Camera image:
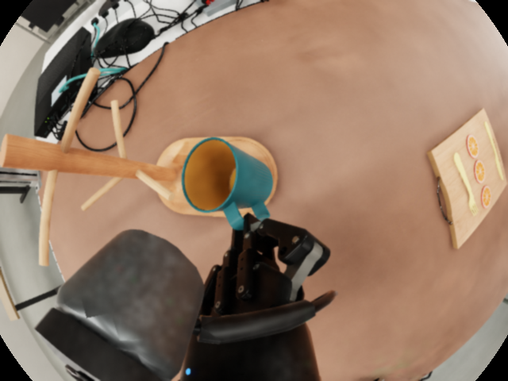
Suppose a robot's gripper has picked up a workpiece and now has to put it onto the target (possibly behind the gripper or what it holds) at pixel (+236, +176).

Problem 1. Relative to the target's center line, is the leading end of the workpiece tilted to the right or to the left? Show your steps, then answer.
Leading end at (251, 183)
50 mm back along its center line: (231, 179)
If it were straight, that would be at (247, 182)
The difference has a component of 16.1 px to the left
At about 0.8 px/mm, that's 16.1 / 0.8 = 20.1 mm
Its rear end leans asin(20.1 / 50) = 24° that way, so its leading end points to the right
Answer: right

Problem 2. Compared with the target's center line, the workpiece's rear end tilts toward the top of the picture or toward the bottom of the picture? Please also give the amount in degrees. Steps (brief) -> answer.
Leading end at (251, 183)
50 mm back along its center line: (231, 179)
If it were straight, that would be at (247, 182)
The difference has a component of 2.9 px toward the top of the picture
At about 0.81 px/mm, that's 2.9 / 0.81 = 3.6 mm
Its rear end leans asin(3.6 / 50) = 4° that way, so its leading end points toward the bottom of the picture
Answer: up, 4°

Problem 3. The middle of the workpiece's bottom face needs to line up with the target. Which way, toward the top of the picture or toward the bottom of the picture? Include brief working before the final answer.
Leading end at (251, 183), target at (236, 176)
Gap along the axis ≈ 26.0 mm
Pushed straight on, it lands at (253, 184)
Its miss has a component of 7.8 px toward the bottom of the picture
Scale that way ≈ 0.63 px/mm
Offset = 7.8 / 0.63 = 12.4 mm
Answer: up

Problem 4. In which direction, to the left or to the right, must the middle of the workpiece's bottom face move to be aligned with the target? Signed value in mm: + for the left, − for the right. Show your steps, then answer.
Leading end at (251, 183), target at (236, 176)
Gap along the axis ≈ 26.0 mm
Pushed straight on, it lands at (253, 184)
Its miss has a component of 17.7 px to the right
Scale that way ≈ 0.62 px/mm
Offset = 17.7 / 0.62 = 28.5 mm
Answer: 28.5
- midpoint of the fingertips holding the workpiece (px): (247, 225)
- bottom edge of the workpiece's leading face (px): (251, 207)
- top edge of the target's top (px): (236, 139)
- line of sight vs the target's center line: 12°
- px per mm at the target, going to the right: 0.6
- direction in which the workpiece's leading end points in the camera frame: [0.49, 0.07, 0.87]
